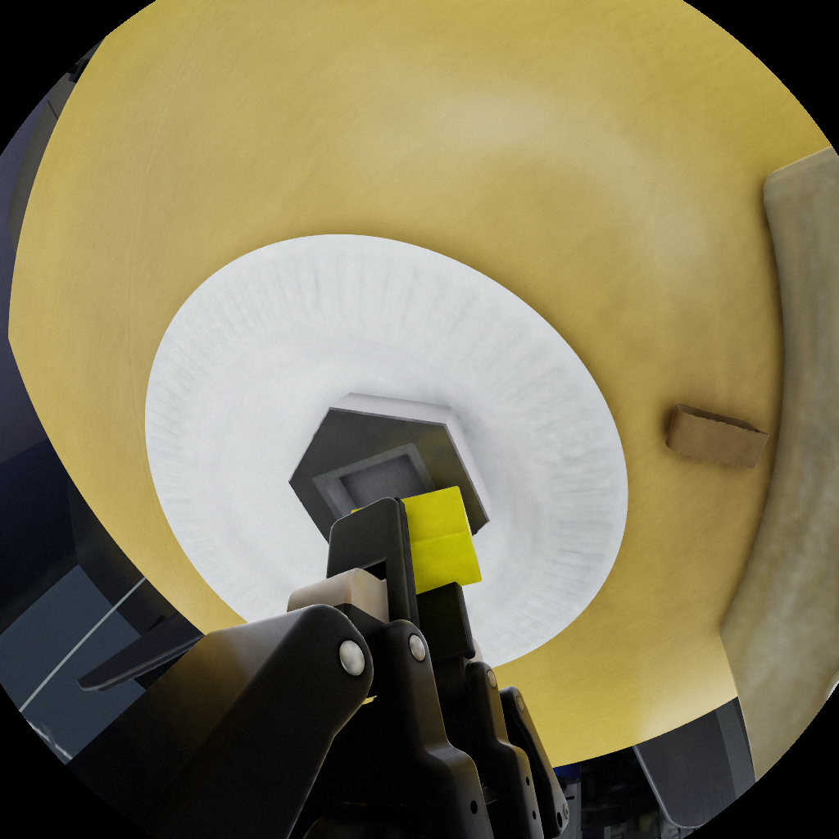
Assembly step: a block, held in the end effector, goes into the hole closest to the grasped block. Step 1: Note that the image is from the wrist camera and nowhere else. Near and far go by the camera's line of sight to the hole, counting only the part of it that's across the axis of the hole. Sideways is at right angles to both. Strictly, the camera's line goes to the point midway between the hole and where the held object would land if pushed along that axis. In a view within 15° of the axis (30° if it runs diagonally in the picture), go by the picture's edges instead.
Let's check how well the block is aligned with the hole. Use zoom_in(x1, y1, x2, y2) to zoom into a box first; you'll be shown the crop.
zoom_in(240, 360, 620, 740)
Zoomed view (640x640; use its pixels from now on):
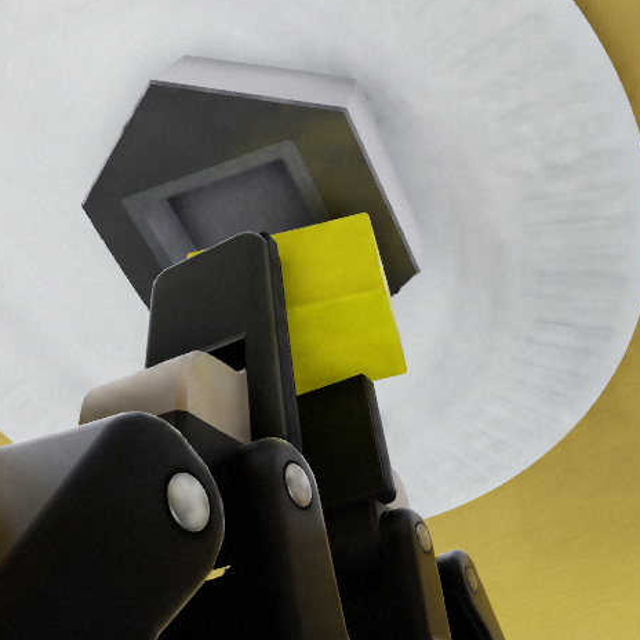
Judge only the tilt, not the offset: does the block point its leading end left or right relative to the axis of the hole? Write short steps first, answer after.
Leading end at [295, 279]
10 mm back along its center line: [298, 323]
If it were straight, that would be at [283, 314]
The difference has a component of 17.8 px right
At about 5.85 px/mm, that's 17.8 / 5.85 = 3.0 mm
Its tail end leans asin(3.0 / 10) = 17° that way, so its leading end points left
Final answer: left
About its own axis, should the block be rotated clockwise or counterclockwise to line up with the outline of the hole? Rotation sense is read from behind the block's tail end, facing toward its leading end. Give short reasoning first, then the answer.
Across its leading end, its midline runs from [213, 296] to [381, 259]
Matched to the hole, that would run from [220, 305] to [376, 249]
So it's rolled about 11° clockwise
Final answer: counterclockwise
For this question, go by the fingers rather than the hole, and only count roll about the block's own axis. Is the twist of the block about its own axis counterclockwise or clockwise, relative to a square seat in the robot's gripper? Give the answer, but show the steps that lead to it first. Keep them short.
Across its leading end, its midline runs from [213, 296] to [381, 259]
Square in the fingers, that would run from [223, 308] to [374, 245]
So it's rolled about 15° clockwise
Final answer: clockwise
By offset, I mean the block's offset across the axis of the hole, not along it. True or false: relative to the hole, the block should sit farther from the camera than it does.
True
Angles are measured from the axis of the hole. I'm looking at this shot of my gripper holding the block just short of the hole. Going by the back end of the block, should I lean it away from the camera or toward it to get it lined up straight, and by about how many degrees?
Toward the camera, 6°
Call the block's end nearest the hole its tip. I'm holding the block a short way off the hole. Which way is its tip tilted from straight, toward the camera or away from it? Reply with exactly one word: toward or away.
toward
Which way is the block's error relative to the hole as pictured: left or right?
Right
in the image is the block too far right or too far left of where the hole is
too far right
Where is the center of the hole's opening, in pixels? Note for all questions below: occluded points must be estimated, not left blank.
[237, 242]
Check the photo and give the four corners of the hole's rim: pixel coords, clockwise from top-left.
[137, 206], [281, 156], [343, 276], [203, 310]
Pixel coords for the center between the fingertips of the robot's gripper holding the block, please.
[262, 306]
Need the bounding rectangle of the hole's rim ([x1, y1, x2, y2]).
[137, 156, 343, 310]
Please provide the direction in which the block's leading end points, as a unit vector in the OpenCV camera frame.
[-0.06, -0.52, 0.85]
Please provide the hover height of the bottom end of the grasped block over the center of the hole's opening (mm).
10.7
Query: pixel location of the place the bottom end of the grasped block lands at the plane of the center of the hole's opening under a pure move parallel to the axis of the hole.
[306, 247]
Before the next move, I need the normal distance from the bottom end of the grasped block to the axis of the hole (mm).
14.2
